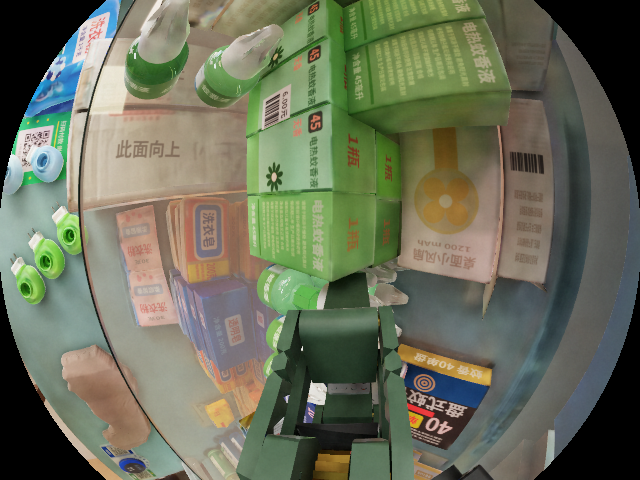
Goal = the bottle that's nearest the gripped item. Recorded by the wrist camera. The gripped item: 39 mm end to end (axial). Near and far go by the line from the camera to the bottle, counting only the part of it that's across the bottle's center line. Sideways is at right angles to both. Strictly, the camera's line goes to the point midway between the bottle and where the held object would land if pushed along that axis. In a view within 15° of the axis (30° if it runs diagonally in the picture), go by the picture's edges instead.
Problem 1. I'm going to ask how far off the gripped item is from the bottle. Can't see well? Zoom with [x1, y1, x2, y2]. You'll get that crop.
[270, 240, 370, 340]
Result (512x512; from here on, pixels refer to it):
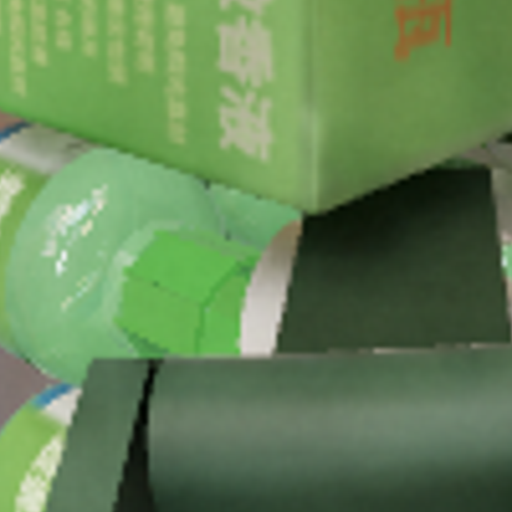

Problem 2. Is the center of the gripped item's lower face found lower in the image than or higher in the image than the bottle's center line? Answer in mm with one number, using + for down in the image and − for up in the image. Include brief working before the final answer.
Leading end at [288, 313], bottle at [245, 325]
Gap along the axis ≈ 6.4 mm
Pushed straight on, it lands at [255, 299]
Its miss has a component of 27.0 px up in the image
Scale that way ≈ 6.95 px/mm
Offset = 27.0 / 6.95 = 3.9 mm
So: -3.9

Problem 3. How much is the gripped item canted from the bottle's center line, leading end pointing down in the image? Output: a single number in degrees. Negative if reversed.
9

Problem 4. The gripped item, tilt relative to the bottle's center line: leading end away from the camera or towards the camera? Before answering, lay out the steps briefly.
Leading end at [288, 313]
10 mm back along its center line: [353, 326]
If it were straight, that would be at [344, 334]
The difference has a component of 6.5 px away from the camera
At about 4.09 px/mm, that's 6.5 / 4.09 = 1.6 mm
Its tail end leans asin(1.6 / 10) = 9° that way, so its leading end points towards the camera
So: Towards
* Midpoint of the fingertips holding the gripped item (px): [410, 314]
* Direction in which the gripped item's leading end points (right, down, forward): [-0.86, -0.05, 0.51]
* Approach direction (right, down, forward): [-0.73, -0.12, 0.68]
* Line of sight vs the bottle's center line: 52°
